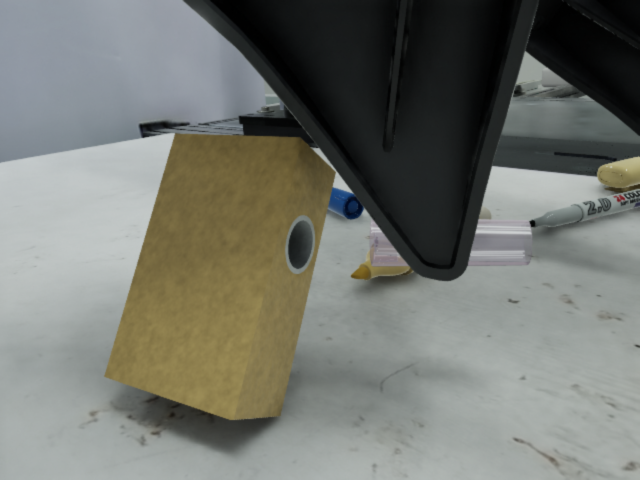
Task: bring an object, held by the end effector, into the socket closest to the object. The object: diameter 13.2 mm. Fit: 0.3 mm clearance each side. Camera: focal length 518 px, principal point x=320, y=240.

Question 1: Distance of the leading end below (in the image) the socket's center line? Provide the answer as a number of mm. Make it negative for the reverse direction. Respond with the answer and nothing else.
-3.3

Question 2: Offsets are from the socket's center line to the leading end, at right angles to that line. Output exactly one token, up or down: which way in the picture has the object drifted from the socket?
up

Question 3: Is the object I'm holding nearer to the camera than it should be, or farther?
It's farther than it should be.

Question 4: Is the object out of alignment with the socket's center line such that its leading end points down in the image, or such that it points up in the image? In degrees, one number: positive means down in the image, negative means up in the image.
7

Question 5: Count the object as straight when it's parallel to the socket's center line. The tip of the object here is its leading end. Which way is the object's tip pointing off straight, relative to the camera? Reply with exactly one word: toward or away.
toward

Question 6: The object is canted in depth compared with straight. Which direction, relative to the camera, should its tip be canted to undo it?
Away from the camera
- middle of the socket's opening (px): x=300, y=244
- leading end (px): x=371, y=242
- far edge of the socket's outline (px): x=312, y=245
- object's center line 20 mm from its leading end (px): x=447, y=242
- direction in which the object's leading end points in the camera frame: [-0.98, 0.00, 0.19]
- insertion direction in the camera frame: [-0.88, -0.12, 0.45]
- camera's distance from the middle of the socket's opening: 14.6 cm
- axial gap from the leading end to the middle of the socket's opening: 19.7 mm
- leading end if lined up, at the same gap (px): x=365, y=253
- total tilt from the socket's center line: 17°
